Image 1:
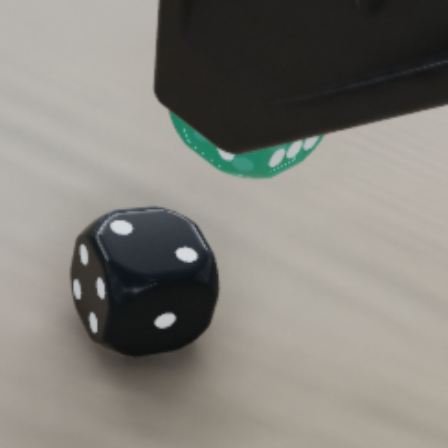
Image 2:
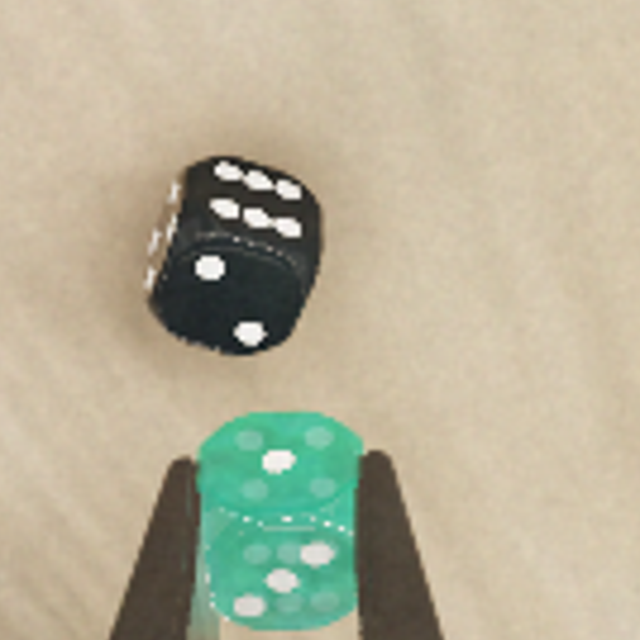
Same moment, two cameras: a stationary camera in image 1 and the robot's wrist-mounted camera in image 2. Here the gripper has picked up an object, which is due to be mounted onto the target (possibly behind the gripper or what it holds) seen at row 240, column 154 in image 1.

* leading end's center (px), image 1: (241, 141)
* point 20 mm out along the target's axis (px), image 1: (184, 112)
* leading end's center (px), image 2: (286, 463)
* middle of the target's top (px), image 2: (230, 300)
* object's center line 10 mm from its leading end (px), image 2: (283, 545)
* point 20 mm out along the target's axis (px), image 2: (223, 445)
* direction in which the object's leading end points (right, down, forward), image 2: [0.06, -0.60, 0.79]
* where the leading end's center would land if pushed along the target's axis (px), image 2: (287, 339)
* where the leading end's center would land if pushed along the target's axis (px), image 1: (212, 248)
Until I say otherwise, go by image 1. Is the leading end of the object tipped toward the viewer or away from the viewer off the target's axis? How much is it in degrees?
1° away
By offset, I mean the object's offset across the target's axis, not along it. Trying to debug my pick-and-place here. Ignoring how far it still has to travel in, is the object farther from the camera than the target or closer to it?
Farther
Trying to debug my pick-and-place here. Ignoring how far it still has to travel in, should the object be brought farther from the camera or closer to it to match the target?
Closer
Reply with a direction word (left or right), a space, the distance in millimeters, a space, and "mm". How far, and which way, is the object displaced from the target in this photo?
right 7 mm
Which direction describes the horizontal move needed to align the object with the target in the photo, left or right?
Left
